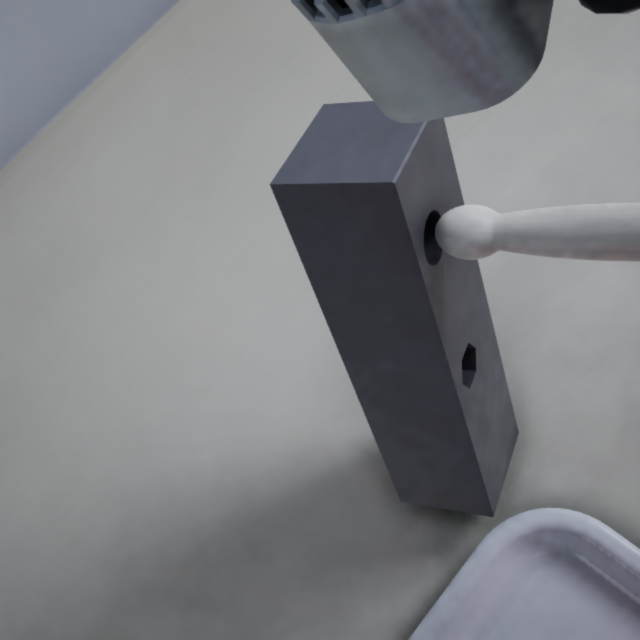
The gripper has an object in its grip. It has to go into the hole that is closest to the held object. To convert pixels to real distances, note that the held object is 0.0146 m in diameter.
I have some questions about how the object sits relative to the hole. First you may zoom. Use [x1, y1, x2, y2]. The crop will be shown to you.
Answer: [350, 70, 630, 350]
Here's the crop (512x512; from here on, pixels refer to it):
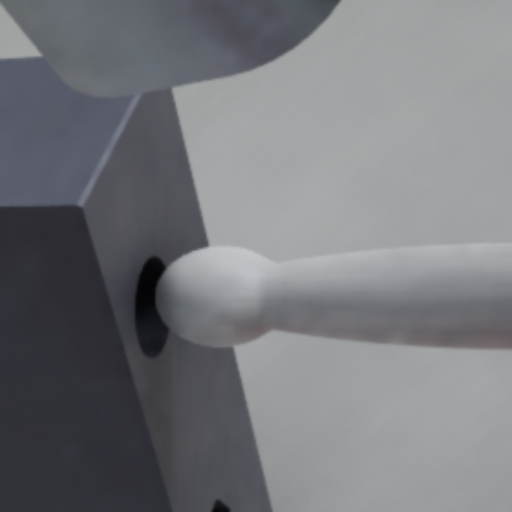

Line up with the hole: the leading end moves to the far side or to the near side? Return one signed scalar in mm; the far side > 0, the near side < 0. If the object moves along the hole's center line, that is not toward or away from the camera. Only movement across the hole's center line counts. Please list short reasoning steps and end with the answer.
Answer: Leading end at (157, 296), hole at (153, 307)
Gap along the axis ≈ 1.5 mm
Pushed straight in, it lands at (148, 296)
Its miss has a component of 6.0 px to the near side
Scale that way ≈ 2.42 px/mm
Offset = 6.0 / 2.42 = 2.5 mm
Answer: 2.5

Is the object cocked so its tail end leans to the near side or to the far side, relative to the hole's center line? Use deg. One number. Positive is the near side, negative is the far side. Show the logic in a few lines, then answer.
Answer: Leading end at (157, 296)
30 mm back along its center line: (359, 296)
If it were straight, that would be at (359, 299)
The difference has a component of 0.2 px to the near side
At about 1.76 px/mm, that's 0.2 / 1.76 = 0.1 mm
Its tail end leans asin(0.1 / 30) = 0° that way
Answer: 0

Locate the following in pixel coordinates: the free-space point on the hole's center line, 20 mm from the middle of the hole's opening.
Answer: (283, 309)

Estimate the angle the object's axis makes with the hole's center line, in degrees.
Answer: 1°
